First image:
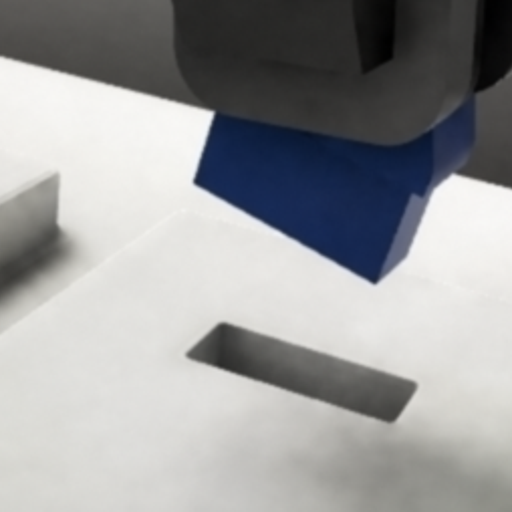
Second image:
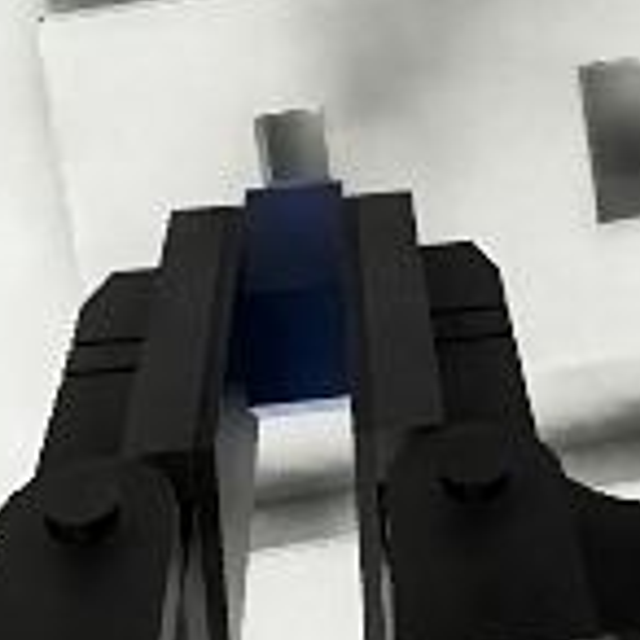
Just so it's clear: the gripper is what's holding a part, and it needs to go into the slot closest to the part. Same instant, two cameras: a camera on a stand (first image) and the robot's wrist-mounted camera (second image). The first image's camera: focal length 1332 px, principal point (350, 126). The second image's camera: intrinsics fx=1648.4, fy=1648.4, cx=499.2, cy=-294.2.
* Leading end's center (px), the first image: (299, 220)
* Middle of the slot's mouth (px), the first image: (302, 369)
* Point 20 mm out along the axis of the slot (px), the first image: (331, 157)
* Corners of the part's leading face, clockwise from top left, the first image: (192, 183), (230, 161), (406, 257), (375, 285)
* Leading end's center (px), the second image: (303, 269)
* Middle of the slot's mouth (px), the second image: (300, 196)
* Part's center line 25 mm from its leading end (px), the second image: (296, 341)
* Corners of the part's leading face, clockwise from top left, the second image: (265, 182), (329, 176), (341, 357), (277, 364)
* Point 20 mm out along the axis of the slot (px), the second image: (295, 280)
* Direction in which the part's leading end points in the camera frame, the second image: [-0.09, 0.09, 0.99]
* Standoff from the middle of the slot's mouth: 0.014 m
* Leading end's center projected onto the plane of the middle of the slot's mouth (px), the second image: (306, 212)
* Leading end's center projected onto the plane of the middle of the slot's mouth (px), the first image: (280, 364)

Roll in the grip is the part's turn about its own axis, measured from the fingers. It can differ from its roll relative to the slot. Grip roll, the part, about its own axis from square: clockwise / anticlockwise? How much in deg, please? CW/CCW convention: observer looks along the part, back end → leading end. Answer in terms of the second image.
Anticlockwise, 1 deg

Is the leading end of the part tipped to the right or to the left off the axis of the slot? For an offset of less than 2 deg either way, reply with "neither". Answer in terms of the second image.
neither

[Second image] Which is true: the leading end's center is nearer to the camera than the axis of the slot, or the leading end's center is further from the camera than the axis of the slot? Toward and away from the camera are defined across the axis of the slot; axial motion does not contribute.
Further

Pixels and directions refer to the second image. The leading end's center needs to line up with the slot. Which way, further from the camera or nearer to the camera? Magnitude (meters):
Nearer, 0.002 m

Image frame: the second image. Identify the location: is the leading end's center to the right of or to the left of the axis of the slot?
Right

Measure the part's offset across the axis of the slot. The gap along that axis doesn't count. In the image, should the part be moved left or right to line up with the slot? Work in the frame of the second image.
Left

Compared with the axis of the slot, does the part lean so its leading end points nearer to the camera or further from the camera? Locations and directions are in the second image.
Further

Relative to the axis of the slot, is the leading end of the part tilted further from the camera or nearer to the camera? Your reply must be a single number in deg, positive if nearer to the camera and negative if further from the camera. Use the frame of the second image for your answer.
-12

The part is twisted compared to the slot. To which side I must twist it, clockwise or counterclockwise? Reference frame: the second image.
Counterclockwise

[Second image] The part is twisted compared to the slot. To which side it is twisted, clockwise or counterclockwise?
Clockwise
